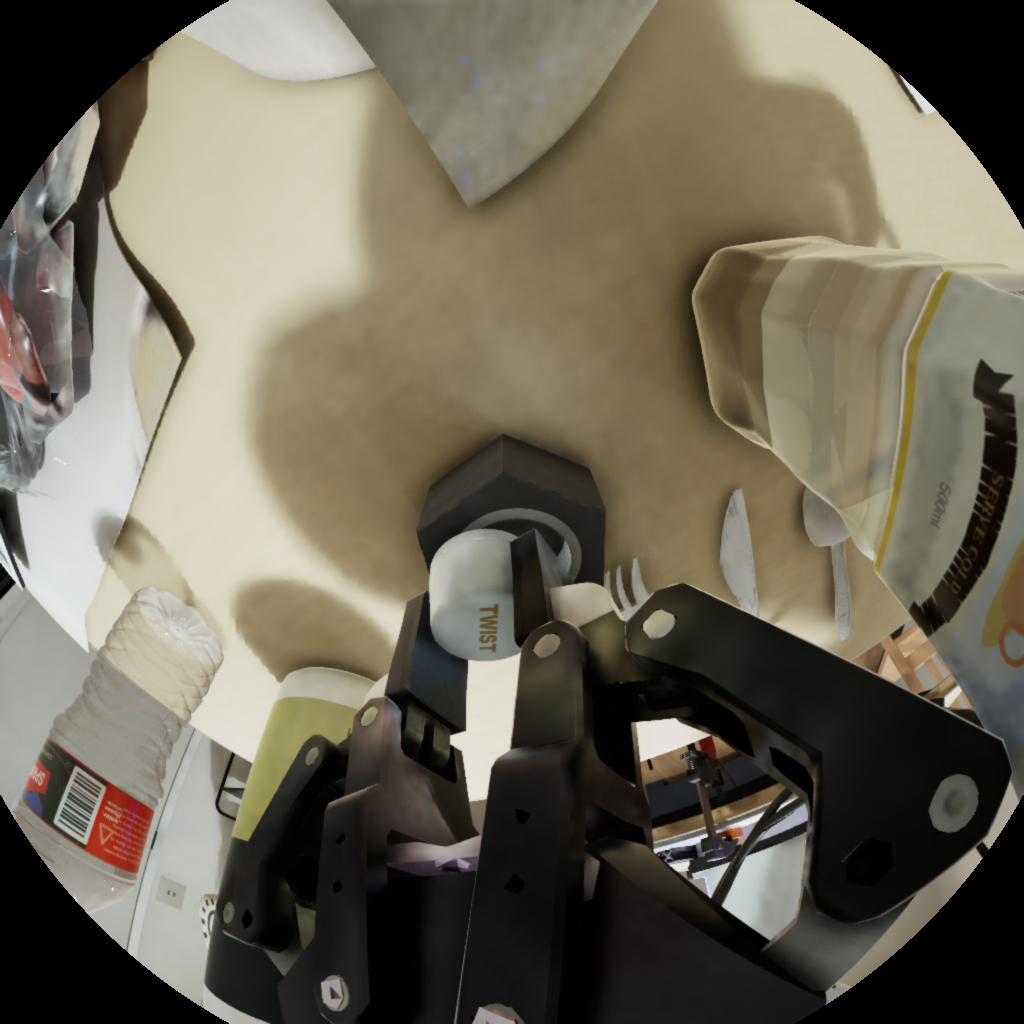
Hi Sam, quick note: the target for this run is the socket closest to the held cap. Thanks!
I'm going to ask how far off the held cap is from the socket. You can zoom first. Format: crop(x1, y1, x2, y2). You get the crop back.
crop(320, 420, 620, 720)
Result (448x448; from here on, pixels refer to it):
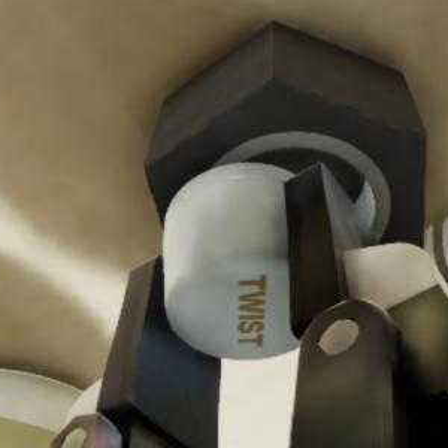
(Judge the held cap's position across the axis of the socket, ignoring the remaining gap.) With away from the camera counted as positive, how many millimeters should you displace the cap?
-1 mm
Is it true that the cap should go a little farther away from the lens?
No
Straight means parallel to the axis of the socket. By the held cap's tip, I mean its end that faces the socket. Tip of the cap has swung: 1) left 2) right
1
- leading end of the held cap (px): (244, 228)
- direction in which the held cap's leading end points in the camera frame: [-0.10, -0.56, 0.83]
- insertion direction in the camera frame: [-0.02, -0.55, 0.84]
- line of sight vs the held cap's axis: 43°
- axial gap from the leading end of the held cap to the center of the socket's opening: 2 mm
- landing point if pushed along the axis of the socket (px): (244, 221)
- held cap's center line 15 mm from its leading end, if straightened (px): (241, 285)
